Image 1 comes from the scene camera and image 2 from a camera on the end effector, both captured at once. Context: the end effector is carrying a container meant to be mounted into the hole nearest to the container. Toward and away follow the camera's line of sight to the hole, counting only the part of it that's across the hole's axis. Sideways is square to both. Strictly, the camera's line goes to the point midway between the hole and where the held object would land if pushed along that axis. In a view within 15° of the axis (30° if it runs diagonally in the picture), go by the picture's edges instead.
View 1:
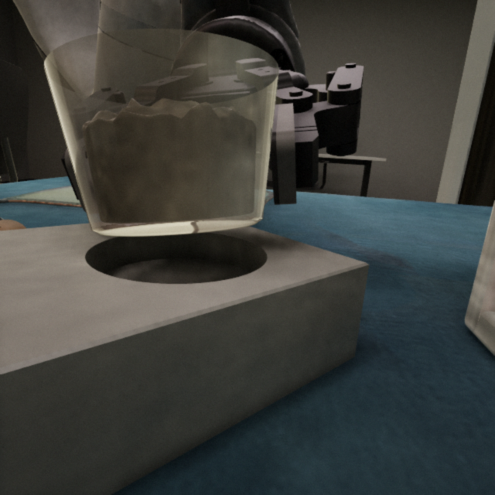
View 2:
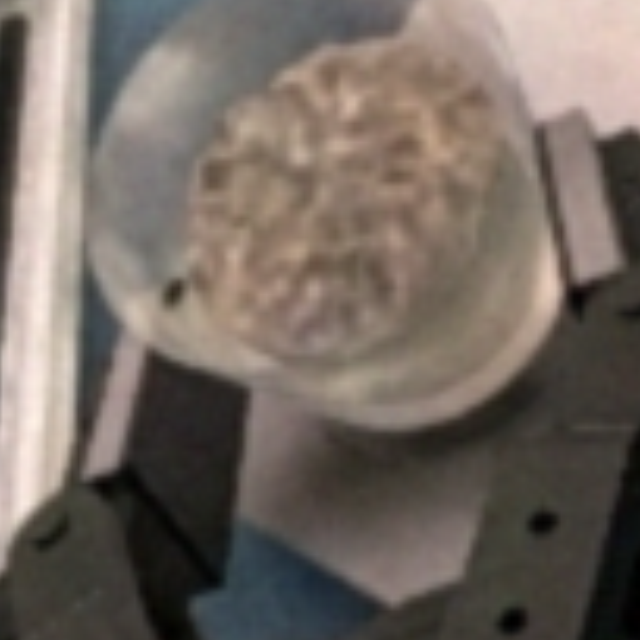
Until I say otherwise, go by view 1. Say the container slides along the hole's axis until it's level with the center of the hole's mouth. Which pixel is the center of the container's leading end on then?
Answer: (180, 251)
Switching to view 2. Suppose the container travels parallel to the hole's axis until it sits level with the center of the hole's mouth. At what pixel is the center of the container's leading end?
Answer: (441, 292)
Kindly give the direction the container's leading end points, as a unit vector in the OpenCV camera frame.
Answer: [0.43, 0.52, 0.74]
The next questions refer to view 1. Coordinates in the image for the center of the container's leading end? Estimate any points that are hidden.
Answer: (180, 227)
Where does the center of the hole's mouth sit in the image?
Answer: (180, 251)
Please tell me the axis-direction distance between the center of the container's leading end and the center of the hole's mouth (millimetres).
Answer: 7.3 mm
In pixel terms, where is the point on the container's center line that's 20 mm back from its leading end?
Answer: (175, 155)
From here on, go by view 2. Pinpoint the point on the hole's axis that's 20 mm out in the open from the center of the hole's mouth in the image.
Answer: (367, 228)
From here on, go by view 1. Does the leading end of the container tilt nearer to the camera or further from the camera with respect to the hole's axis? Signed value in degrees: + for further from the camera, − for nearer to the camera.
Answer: -8
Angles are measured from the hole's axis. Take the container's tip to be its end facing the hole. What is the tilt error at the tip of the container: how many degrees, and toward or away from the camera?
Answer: 8° toward the camera
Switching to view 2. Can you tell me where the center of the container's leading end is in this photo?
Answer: (415, 270)
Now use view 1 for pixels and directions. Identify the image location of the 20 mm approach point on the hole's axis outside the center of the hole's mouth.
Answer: (180, 182)
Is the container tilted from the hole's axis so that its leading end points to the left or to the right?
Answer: Right
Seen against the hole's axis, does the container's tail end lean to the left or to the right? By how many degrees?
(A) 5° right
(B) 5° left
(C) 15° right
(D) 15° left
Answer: B
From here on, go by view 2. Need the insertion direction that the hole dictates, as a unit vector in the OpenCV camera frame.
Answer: [0.55, 0.55, 0.63]
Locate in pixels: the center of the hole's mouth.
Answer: (441, 291)
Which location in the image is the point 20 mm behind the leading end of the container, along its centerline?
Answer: (356, 210)
